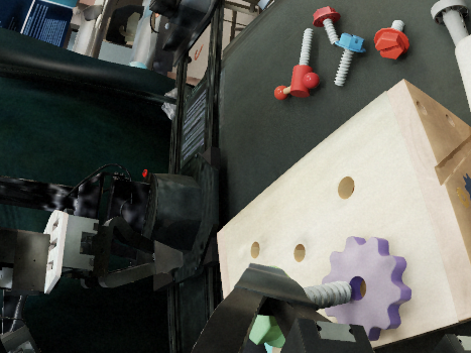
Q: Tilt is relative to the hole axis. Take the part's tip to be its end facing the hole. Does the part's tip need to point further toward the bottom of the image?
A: Yes
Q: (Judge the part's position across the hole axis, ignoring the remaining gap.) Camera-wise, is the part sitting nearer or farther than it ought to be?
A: farther
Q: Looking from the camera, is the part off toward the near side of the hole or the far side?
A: Far side
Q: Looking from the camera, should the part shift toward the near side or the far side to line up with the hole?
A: Near side
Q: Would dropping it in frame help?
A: No
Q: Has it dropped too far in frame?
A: Yes
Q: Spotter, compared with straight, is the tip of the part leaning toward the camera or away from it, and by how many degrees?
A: Away from the camera, 3°
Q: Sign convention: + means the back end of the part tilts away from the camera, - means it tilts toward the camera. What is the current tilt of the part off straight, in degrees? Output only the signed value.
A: -3
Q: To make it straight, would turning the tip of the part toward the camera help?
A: Yes
